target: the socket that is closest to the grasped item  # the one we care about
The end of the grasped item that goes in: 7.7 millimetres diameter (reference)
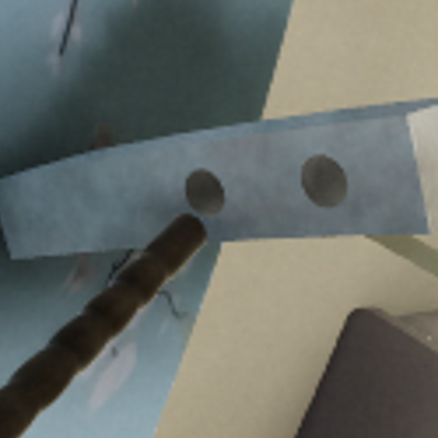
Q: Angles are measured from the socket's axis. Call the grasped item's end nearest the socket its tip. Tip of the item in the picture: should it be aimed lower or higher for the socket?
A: lower

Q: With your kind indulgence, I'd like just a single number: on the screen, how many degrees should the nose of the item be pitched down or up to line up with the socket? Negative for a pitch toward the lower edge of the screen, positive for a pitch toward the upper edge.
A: -13°

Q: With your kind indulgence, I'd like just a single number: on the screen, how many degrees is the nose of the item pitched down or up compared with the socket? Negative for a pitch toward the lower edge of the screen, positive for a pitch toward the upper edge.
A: +13°

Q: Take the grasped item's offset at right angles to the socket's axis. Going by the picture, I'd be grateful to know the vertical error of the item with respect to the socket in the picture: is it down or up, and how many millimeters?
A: Down, 5.6 mm

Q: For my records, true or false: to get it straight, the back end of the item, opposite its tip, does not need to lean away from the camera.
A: False

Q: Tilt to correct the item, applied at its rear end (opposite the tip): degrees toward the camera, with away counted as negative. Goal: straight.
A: -5°

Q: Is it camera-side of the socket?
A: No.
